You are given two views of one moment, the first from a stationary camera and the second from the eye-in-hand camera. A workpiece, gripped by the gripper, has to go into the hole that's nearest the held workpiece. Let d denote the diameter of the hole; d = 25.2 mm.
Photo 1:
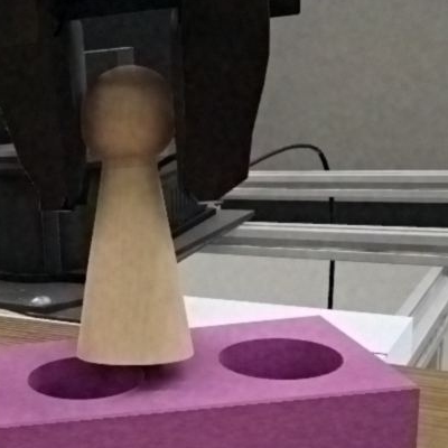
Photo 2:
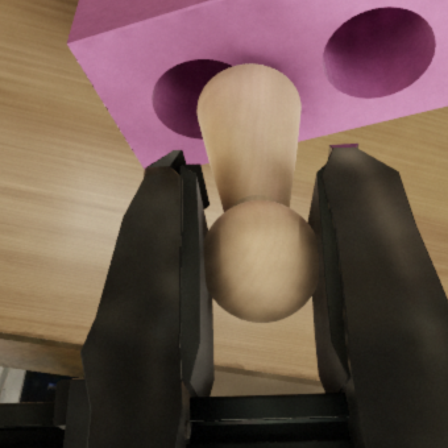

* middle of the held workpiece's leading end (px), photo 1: (134, 355)
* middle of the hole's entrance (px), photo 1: (85, 376)
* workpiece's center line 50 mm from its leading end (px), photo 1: (128, 117)
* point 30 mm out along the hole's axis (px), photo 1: (76, 242)
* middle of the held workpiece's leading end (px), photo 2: (248, 110)
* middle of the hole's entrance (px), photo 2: (204, 101)
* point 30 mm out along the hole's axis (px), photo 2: (202, 195)
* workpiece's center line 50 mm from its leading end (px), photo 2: (260, 260)
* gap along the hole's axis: 4.7 mm
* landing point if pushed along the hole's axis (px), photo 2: (248, 97)
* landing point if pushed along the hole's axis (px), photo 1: (135, 375)
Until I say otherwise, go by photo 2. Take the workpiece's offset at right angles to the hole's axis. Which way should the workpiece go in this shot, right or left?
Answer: It should go left.
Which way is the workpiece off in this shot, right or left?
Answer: It's off to the right.
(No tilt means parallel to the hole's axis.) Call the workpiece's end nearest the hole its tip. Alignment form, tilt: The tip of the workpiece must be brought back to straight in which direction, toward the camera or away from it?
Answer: The tip must be brought back 10.7° toward the camera.
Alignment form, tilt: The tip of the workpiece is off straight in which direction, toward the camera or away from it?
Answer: The tip is off straight by 10.7° away from the camera.
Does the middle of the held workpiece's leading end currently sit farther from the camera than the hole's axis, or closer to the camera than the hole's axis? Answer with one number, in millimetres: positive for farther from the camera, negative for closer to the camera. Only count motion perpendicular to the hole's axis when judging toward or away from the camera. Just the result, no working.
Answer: -1.0
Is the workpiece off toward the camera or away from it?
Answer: toward
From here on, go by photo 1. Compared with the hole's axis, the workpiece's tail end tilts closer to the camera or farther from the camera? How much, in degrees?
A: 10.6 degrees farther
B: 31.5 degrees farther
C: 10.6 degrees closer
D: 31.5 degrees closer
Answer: A
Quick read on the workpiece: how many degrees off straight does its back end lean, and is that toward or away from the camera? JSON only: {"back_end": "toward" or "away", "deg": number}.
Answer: {"back_end": "away", "deg": 10.6}
